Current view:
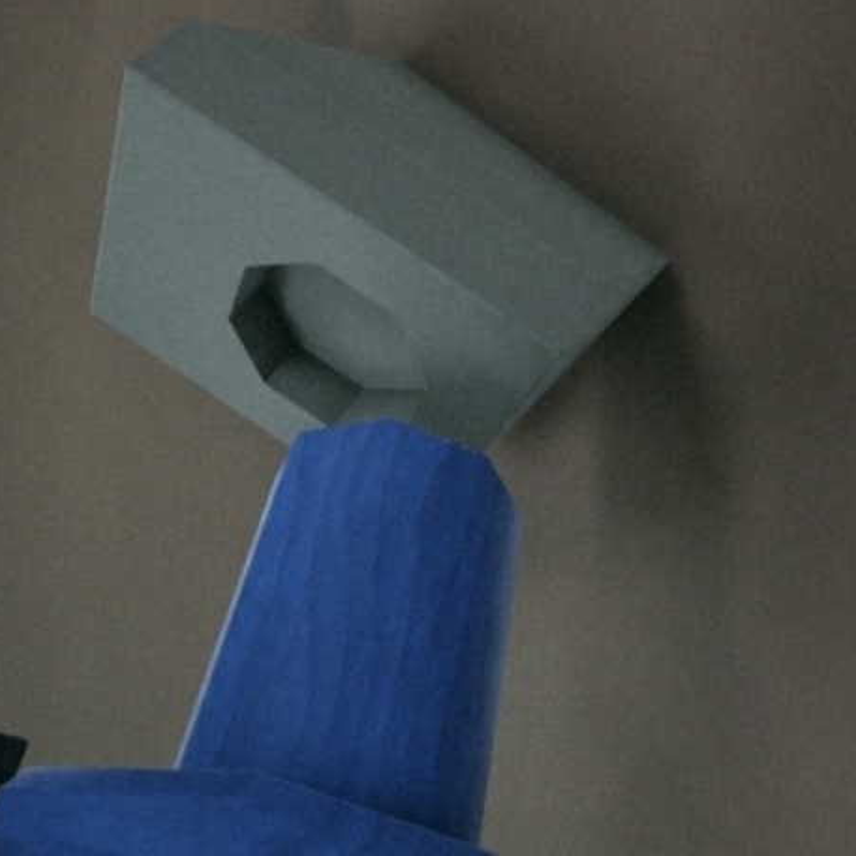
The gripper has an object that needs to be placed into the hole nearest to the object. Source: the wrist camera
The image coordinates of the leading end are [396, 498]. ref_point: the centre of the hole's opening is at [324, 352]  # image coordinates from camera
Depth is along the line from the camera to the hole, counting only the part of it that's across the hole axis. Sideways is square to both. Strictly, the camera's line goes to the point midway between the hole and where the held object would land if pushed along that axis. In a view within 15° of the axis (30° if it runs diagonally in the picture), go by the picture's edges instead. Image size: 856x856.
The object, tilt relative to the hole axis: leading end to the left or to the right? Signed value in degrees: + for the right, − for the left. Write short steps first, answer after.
Leading end at [396, 498]
30 mm back along its center line: [347, 697]
If it were straight, that would be at [287, 673]
The difference has a component of 62.6 px to the right
At about 8.08 px/mm, that's 62.6 / 8.08 = 7.7 mm
Its back end leans asin(7.7 / 30) = 15° that way, so its leading end points to the left
Answer: -15
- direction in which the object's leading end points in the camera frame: [0.19, -0.69, 0.70]
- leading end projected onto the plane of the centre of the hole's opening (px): [450, 413]
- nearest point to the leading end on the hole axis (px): [262, 429]
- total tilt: 16°
